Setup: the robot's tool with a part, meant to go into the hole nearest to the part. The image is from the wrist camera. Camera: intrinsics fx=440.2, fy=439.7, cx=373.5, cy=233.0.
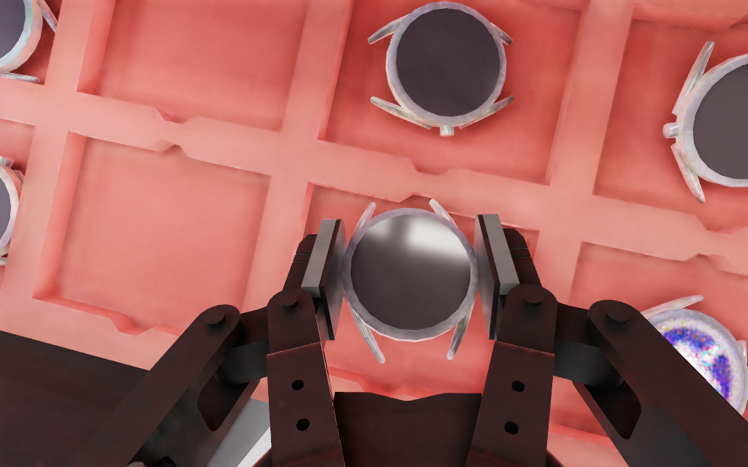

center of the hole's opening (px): (400, 296)
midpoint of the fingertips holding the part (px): (409, 245)
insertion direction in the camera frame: [0.11, 0.02, 0.99]
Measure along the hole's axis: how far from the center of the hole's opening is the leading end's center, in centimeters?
Unclear when looking along the axis: roughly 0.4 to 2.2 cm. A side view would settle it.
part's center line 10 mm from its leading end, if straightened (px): (407, 280)
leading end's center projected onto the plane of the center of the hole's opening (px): (409, 275)
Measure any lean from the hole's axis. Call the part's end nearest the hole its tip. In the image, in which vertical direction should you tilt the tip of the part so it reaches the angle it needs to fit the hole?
Up
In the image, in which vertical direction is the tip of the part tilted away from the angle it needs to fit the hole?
Down
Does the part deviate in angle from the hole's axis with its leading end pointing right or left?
left
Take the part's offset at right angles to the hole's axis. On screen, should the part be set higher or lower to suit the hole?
lower
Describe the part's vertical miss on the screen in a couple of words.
Too far up
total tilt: 21°
